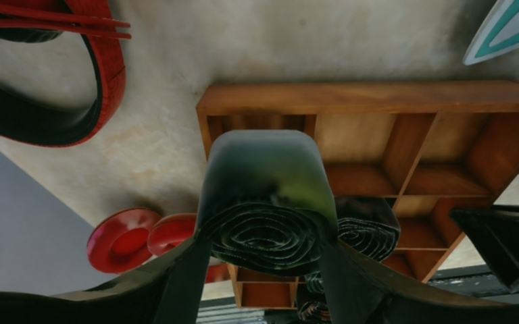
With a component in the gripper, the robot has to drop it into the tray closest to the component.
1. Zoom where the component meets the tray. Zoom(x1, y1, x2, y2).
zoom(110, 50, 370, 310)
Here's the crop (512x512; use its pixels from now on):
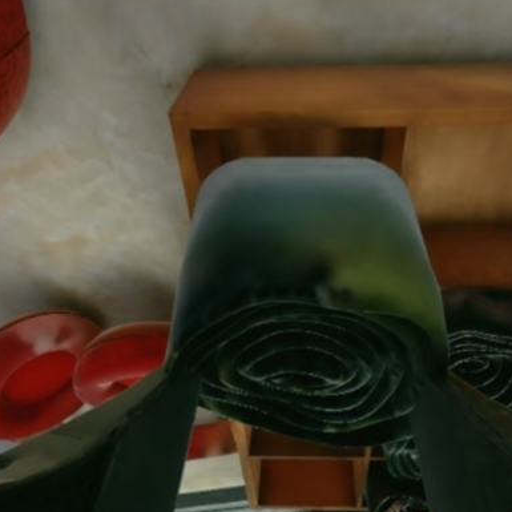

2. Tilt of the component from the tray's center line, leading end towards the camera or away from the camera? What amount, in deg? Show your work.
Leading end at (302,239)
50 mm back along its center line: (301,352)
If it were straight, that would be at (300,343)
The difference has a component of 9.6 px away from the camera
At about 2.05 px/mm, that's 9.6 / 2.05 = 4.7 mm
Its back end leans asin(4.7 / 50) = 5° that way, so its leading end points towards the camera
Final answer: 5 deg towards

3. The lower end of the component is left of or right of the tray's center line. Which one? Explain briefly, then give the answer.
Leading end at (302,239), tray at (299,216)
Gap along the axis ≈ 16.4 mm
Pushed straight in, it lands at (303,215)
Its miss has a component of 3.8 px right
Scale that way ≈ 2.36 px/mm
Offset = 3.8 / 2.36 = 1.6 mm
Final answer: right
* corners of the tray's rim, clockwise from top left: (188,129), (407,126), (386,285), (217,285)
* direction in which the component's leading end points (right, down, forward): [0.03, -0.67, 0.74]
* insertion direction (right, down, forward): [0.03, -0.60, 0.80]
